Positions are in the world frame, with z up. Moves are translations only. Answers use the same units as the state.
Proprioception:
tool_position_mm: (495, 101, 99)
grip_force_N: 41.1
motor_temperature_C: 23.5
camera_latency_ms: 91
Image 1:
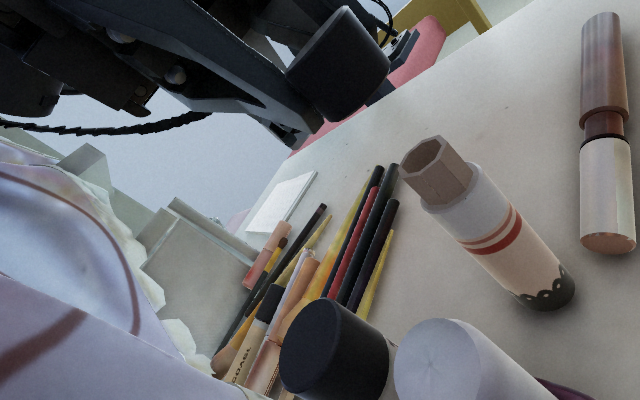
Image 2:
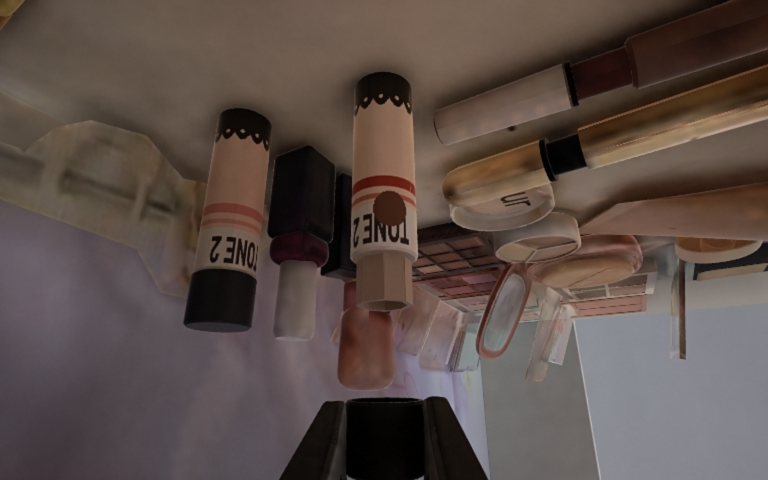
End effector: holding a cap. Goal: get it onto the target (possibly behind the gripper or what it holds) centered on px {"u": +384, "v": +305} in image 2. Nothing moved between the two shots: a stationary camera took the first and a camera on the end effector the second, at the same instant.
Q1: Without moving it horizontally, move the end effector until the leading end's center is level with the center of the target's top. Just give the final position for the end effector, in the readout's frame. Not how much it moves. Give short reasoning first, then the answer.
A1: Now at (495, 101, 99)
Move by (0, 0, -24)
x: 495 + 0 = 495
y: 101 + 0 = 101
z: 99 - 24 = 75
Answer: (495, 101, 75)

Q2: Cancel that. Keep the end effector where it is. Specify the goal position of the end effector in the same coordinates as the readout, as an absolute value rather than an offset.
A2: (495, 101, 99)

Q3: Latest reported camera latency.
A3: 91 ms
